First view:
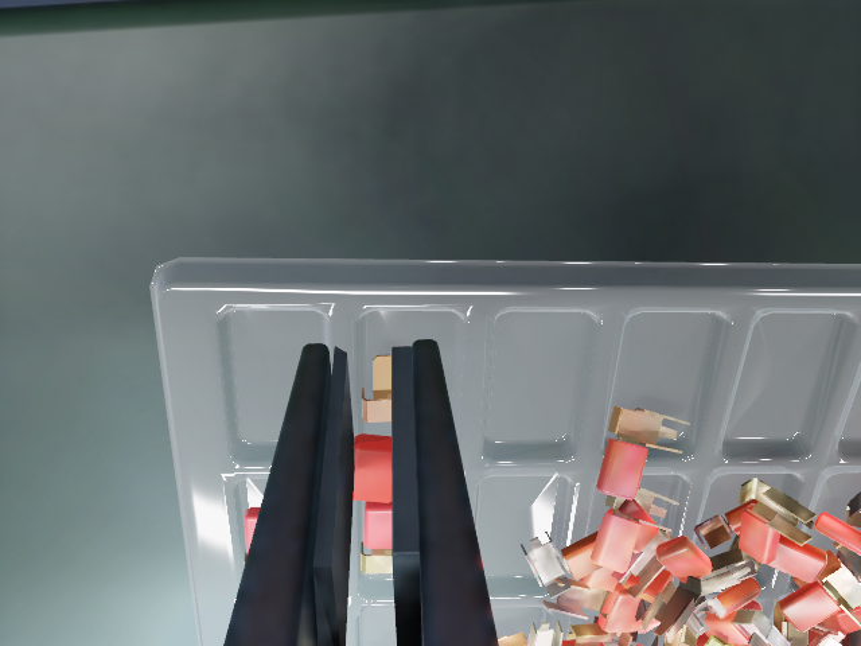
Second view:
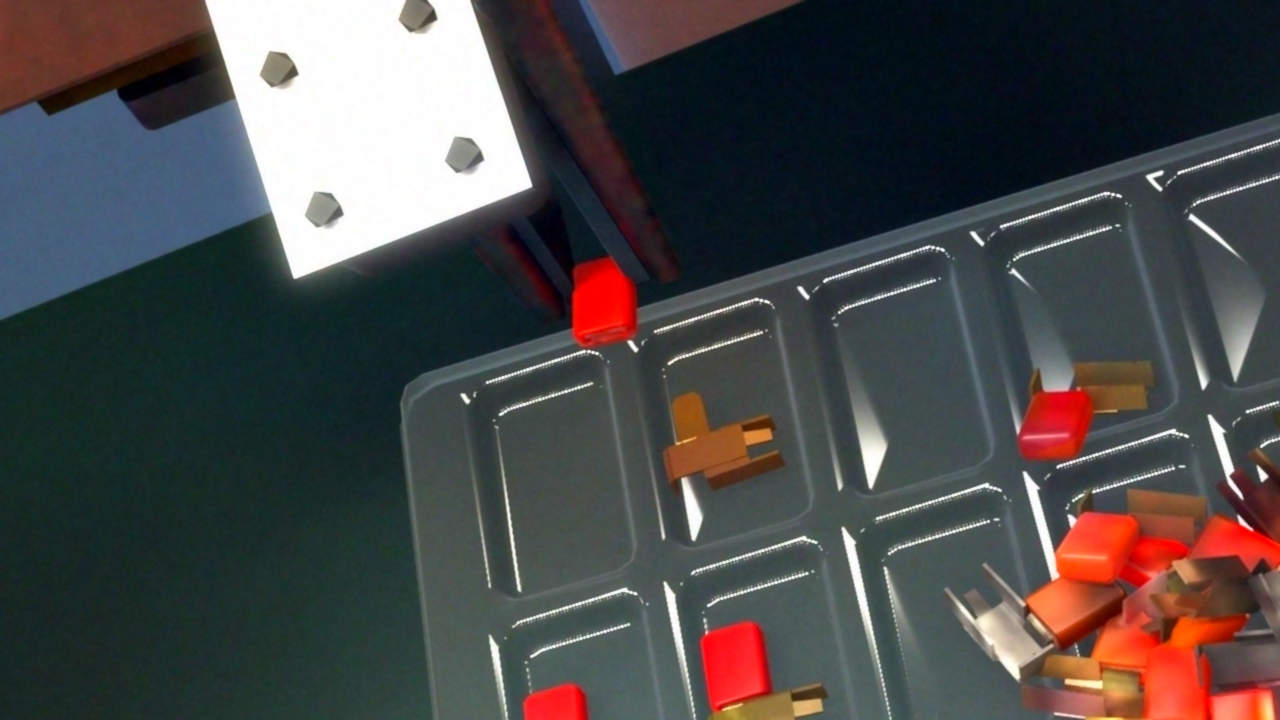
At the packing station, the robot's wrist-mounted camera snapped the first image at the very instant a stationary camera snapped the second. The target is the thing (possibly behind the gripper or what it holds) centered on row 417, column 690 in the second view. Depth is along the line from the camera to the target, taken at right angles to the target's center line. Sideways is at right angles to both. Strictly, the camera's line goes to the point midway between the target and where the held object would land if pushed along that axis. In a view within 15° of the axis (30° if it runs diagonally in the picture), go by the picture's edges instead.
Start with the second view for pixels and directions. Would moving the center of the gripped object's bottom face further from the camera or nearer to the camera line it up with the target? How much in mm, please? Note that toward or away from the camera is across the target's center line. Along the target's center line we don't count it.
nearer, 2.2 mm
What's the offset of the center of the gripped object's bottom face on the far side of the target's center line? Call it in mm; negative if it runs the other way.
+2.2
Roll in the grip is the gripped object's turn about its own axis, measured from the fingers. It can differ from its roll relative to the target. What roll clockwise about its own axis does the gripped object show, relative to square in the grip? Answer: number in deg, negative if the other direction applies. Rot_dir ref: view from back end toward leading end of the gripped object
+10
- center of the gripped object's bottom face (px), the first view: [374, 458]
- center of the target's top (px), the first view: [384, 373]
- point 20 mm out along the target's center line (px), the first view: [387, 438]
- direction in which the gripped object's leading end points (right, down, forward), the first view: [-0.04, -0.53, 0.85]
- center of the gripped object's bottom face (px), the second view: [610, 309]
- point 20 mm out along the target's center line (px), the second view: [645, 342]
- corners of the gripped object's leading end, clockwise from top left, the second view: [580, 280], [637, 267], [640, 338], [582, 351]
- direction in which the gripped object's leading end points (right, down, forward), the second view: [0.33, 0.49, 0.81]
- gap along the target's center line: 27.2 mm
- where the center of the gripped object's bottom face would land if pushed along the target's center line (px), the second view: [672, 412]
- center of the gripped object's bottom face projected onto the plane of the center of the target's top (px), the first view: [372, 366]
